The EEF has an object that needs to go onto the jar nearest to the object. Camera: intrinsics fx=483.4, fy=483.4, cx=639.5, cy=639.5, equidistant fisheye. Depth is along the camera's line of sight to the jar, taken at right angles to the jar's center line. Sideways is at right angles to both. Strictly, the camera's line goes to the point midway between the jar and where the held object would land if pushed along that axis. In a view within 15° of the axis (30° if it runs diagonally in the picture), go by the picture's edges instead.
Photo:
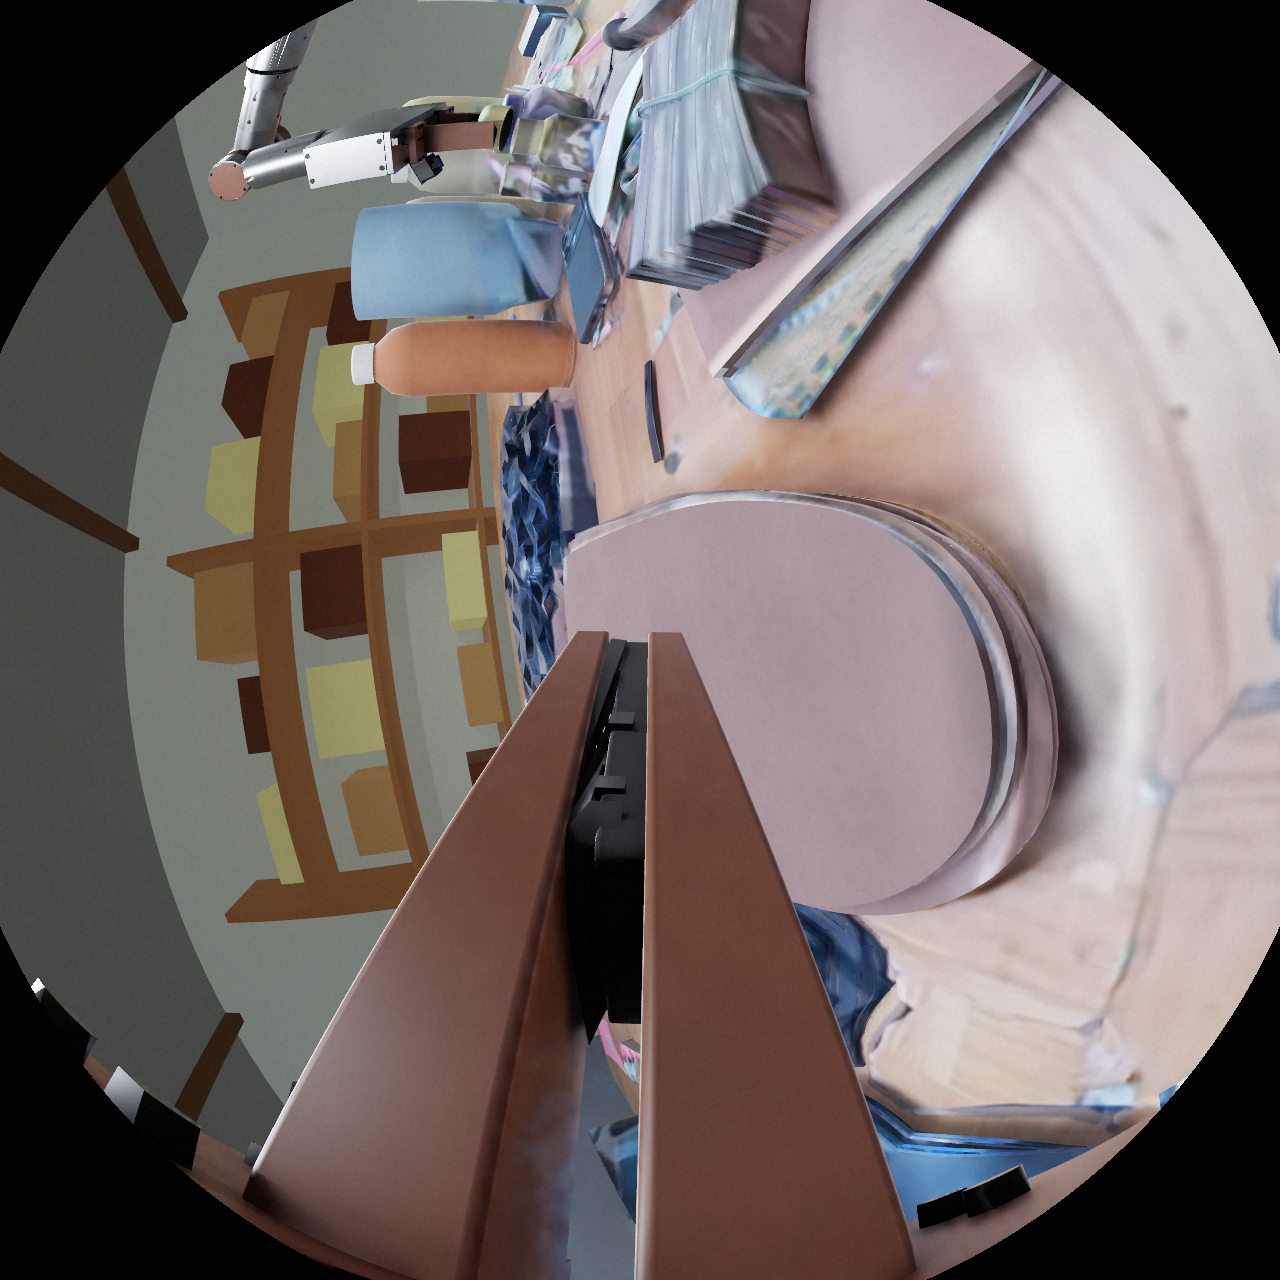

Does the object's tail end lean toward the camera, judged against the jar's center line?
no
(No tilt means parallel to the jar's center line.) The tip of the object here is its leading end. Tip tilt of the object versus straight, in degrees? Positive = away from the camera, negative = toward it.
-15°
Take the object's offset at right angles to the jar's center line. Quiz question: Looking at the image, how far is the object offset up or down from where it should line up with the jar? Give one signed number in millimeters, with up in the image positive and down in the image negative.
+6 mm
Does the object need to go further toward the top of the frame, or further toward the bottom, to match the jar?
Further toward the bottom
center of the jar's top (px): [514, 135]
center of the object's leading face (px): [506, 128]
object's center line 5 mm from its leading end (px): [500, 128]
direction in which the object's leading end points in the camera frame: [0.96, 0.11, 0.27]
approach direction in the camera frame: [0.91, -0.13, 0.38]
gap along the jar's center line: 7 mm
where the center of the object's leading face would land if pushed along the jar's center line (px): [514, 129]
